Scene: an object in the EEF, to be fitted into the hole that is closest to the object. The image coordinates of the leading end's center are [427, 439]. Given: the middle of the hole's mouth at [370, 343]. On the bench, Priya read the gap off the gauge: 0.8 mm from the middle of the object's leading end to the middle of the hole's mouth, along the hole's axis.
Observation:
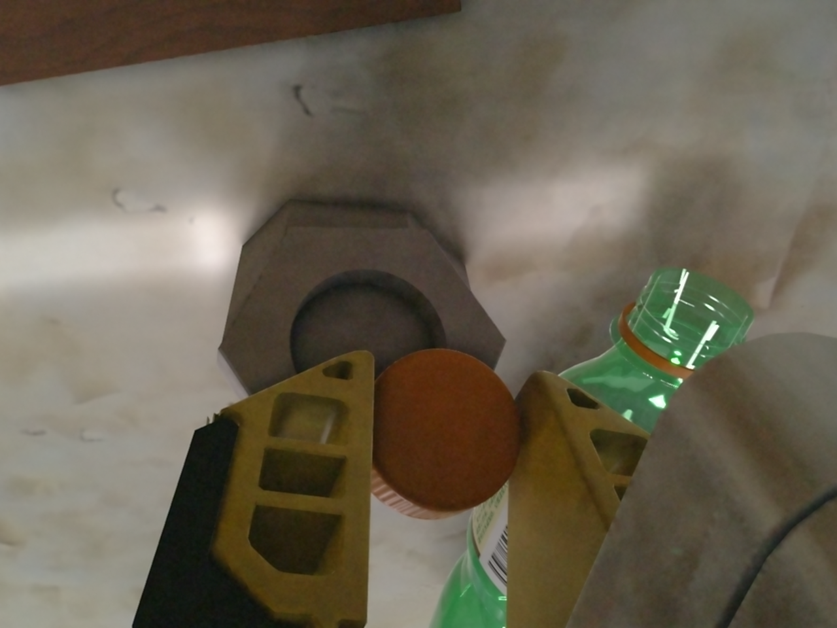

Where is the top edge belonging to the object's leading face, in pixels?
[427, 363]
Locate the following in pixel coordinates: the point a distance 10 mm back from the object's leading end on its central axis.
[441, 429]
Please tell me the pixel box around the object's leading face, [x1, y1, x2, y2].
[350, 363, 501, 519]
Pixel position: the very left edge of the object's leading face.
[350, 435]
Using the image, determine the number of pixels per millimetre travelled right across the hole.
5.0
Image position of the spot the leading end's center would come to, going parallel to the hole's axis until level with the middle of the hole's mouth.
[426, 439]
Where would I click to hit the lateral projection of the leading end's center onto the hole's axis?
[371, 342]
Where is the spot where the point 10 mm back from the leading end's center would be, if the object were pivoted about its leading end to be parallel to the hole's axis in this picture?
[442, 429]
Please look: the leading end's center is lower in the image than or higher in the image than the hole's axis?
lower
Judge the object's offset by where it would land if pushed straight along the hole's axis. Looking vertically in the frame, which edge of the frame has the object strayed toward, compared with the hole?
The bottom edge
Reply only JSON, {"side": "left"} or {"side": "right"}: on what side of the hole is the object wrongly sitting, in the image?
{"side": "right"}
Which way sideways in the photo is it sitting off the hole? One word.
right
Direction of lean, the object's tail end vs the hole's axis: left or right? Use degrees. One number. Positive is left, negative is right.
+1
